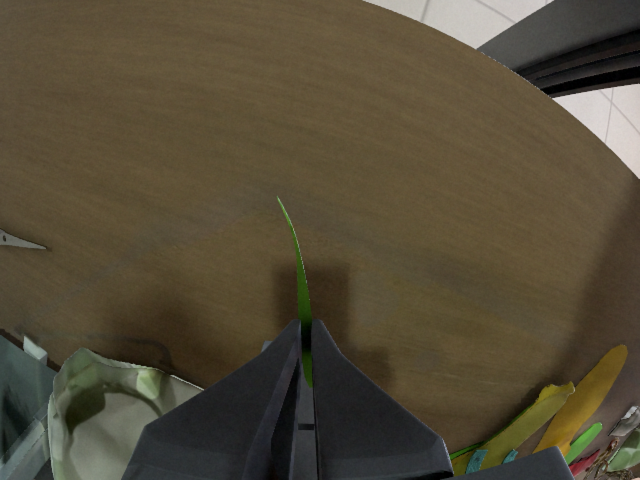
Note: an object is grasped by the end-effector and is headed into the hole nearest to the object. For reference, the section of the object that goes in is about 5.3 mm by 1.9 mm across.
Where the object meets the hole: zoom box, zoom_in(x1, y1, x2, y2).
zoom_in(260, 330, 410, 480)
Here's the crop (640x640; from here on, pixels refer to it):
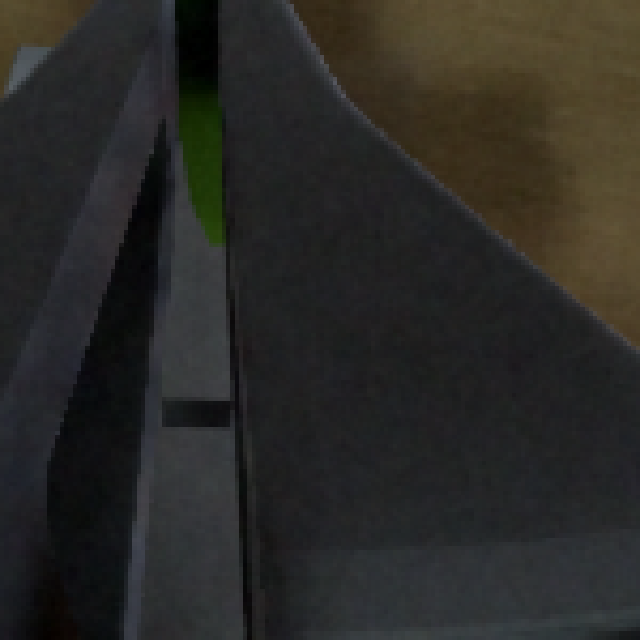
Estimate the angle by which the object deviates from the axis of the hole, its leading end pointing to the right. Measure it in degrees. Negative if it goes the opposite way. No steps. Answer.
6
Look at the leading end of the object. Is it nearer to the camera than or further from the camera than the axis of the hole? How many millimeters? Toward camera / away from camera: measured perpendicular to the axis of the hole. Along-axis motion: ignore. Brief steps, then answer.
Leading end at (220, 239), hole at (196, 413)
Gap along the axis ≈ 22.3 mm
Pushed straight in, it lands at (217, 380)
Its miss has a component of 33.5 px further from the camera
Scale that way ≈ 6.52 px/mm
Offset = 33.5 / 6.52 = 5.1 mm
Answer: Further, 5.1 mm
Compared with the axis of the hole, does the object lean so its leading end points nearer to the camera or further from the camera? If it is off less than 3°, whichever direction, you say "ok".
Further
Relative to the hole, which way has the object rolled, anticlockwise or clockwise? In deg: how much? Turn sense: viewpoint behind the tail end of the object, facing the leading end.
Unclear from this view: somewhere between 8° clockwise and 21° anticlockwise. A closer look or another angle would help.
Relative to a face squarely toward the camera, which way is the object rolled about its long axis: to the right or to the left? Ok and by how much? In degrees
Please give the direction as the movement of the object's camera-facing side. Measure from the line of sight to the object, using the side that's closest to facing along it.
Can't tell exactly from this view: probably between 13° left and 16° right. A closer look or another angle would help.
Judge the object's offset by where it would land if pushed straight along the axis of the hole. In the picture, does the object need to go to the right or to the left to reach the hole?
It needs to go to the left.
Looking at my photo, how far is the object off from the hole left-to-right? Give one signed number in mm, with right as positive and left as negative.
+2.2 mm
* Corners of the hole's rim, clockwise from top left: (162, 397), (232, 400), (231, 428), (160, 426)
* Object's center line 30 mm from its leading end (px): (193, 11)
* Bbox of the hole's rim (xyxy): [160, 397, 232, 428]
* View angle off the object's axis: 43°
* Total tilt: 8°
